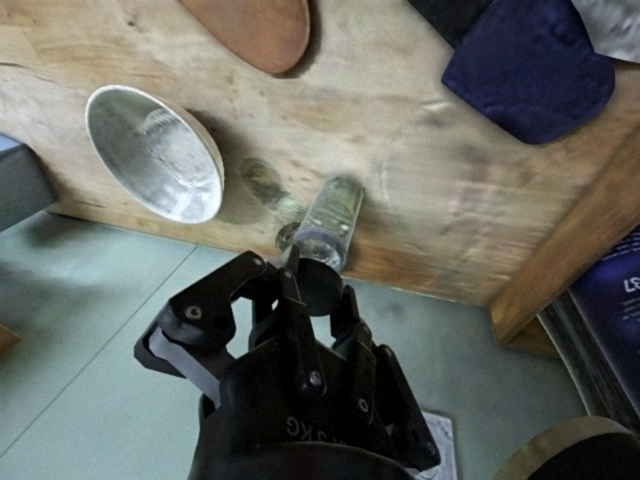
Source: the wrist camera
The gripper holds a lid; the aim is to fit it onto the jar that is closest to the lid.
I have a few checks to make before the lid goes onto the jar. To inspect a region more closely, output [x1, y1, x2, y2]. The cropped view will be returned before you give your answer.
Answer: [250, 220, 360, 330]
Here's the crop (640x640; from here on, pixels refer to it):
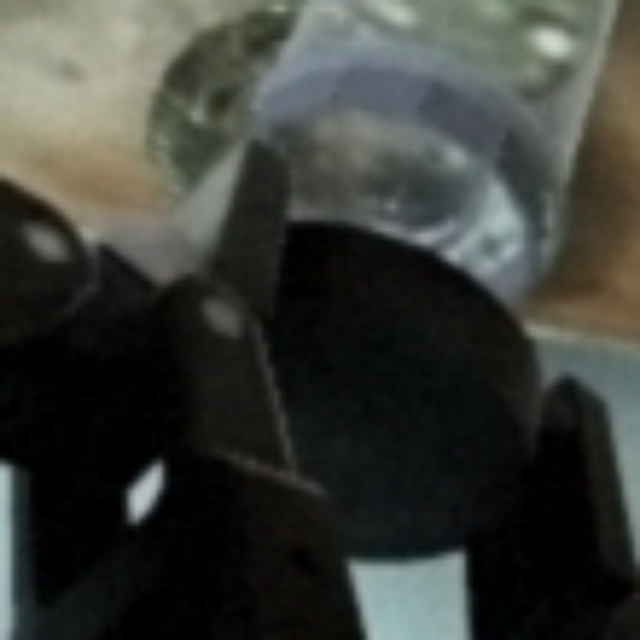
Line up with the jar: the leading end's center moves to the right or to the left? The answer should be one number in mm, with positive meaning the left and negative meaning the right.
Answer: 2.7
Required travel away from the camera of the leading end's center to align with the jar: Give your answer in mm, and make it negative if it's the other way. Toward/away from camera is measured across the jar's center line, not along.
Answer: -3.6
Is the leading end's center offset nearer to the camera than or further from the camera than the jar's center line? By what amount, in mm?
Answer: 3.6 mm further
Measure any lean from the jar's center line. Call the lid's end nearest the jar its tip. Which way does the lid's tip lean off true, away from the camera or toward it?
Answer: Away
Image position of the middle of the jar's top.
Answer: [379, 226]
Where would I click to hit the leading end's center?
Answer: [349, 364]
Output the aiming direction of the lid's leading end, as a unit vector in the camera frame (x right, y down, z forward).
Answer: [0.21, -0.62, 0.75]
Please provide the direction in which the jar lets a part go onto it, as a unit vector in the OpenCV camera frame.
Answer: [0.26, -0.65, 0.71]
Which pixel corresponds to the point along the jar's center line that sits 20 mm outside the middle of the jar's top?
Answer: [336, 337]
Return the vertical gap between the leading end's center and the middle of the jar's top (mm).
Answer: 20.6
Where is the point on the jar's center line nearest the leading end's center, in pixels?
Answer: [335, 341]
